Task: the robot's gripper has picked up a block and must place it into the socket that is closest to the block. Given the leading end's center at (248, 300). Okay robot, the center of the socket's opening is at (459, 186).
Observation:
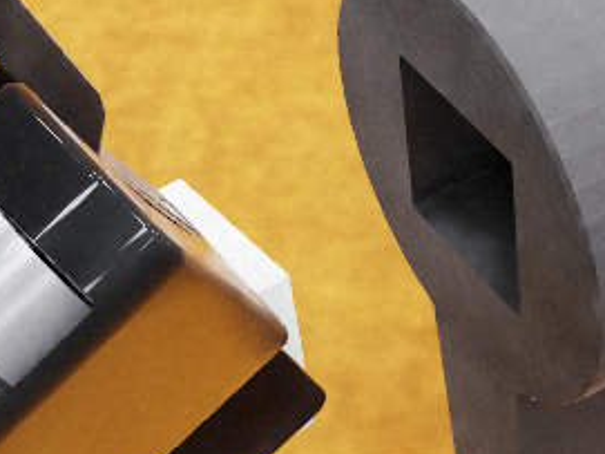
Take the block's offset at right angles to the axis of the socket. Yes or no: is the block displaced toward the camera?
No
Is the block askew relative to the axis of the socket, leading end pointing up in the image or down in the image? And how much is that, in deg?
up, 3.1°
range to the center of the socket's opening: 32.4 cm
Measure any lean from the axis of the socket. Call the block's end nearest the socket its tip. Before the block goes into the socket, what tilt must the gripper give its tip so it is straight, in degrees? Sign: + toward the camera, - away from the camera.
+2.8°
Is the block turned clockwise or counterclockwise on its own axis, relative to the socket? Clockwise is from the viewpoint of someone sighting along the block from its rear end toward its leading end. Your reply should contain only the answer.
counterclockwise
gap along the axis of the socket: 27.0 mm
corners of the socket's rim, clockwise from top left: (398, 52), (512, 163), (520, 318), (412, 206)
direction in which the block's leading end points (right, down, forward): [0.82, -0.46, 0.34]
